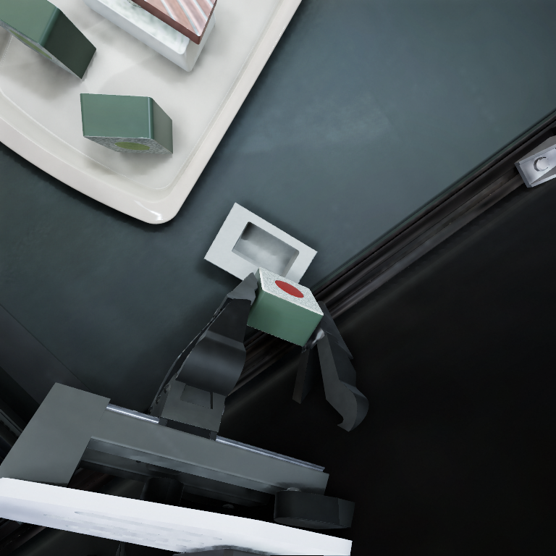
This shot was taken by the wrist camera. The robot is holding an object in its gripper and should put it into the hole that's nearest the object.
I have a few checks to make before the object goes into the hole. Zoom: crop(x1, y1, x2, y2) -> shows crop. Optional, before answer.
crop(160, 190, 350, 380)
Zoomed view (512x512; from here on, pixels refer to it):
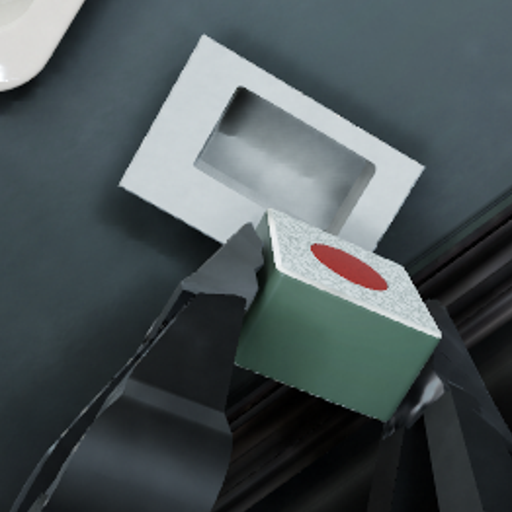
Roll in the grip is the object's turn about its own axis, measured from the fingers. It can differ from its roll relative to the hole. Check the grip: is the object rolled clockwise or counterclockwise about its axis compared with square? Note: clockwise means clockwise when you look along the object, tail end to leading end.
counterclockwise
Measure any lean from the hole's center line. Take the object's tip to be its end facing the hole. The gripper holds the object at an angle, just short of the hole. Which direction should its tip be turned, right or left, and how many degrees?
Right, 4 degrees
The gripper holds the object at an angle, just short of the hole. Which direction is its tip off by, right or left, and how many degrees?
Left, 4 degrees
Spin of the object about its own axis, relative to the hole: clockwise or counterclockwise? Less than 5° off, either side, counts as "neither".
neither
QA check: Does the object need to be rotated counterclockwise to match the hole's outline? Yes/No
No
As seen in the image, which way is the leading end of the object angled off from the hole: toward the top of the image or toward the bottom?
top
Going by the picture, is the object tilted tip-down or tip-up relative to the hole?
tip-up
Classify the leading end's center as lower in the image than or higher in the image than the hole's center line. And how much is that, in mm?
lower, 24.3 mm
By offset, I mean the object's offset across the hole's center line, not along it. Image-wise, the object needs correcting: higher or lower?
Higher
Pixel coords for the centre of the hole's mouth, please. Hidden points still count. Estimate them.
(285, 166)
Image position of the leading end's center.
(317, 271)
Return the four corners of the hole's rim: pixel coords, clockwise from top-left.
(239, 82), (379, 166), (330, 246), (191, 166)
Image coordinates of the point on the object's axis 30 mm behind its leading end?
(335, 333)
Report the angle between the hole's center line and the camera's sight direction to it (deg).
5°
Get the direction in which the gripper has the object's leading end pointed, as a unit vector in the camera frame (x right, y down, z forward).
[-0.12, -0.38, 0.92]
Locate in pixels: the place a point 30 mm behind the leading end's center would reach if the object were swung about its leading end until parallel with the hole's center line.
(325, 304)
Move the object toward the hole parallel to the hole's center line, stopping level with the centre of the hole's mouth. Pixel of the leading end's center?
(315, 266)
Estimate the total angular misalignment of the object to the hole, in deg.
13°
